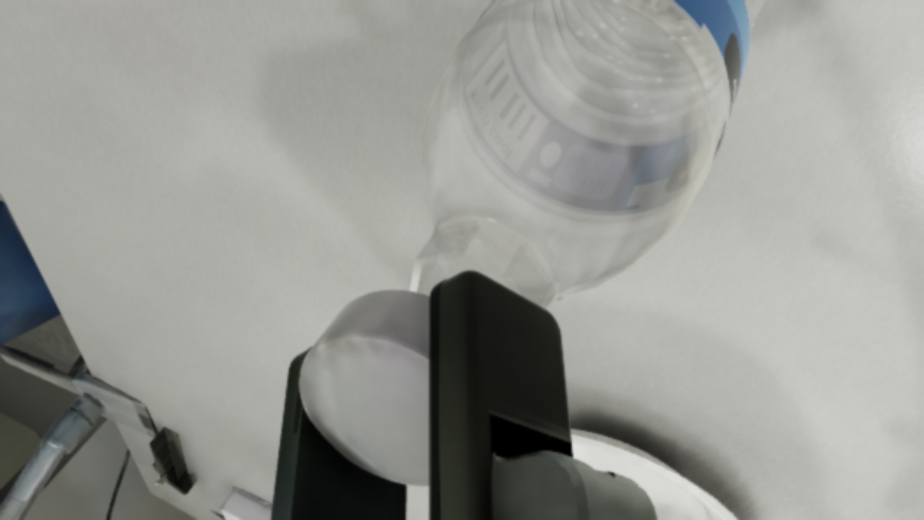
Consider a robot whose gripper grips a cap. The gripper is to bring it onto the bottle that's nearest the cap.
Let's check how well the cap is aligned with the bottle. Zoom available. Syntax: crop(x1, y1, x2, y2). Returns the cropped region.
crop(260, 170, 610, 520)
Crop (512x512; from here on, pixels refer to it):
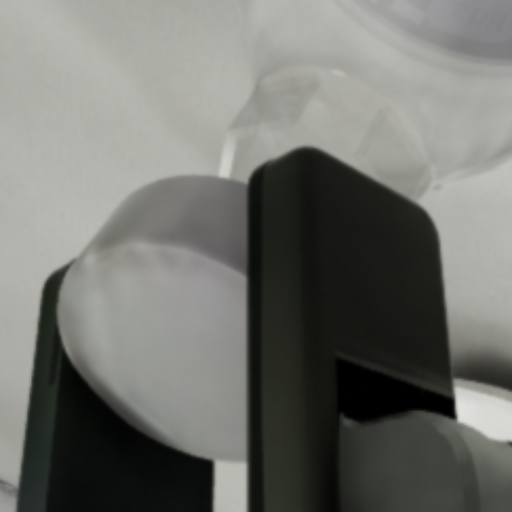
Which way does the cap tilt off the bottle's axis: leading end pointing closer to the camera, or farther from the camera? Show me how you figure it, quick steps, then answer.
If it were straight, the cap would be seen about 60° from end-on
It's seen about 47° from end-on
Its tail end leans 60 - 47 = 13° closer to the camera, so its leading end points farther from the camera
Final answer: Farther
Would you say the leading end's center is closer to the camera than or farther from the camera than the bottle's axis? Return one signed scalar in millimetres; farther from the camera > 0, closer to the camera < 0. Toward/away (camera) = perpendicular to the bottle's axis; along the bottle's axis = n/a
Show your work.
Leading end at [231, 283], bottle at [307, 195]
Gap along the axis ≈ 15.9 mm
Pushed straight on, it lands at [292, 180]
Its miss has a component of 5.4 px closer to the camera
Scale that way ≈ 5.02 px/mm
Offset = 5.4 / 5.02 = 1.1 mm
Final answer: -1.1
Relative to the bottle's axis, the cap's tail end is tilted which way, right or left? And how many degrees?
Right, 1°
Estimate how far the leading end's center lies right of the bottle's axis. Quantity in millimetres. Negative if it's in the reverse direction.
-2.3
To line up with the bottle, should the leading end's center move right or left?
Right
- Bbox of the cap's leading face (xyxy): [107, 170, 364, 384]
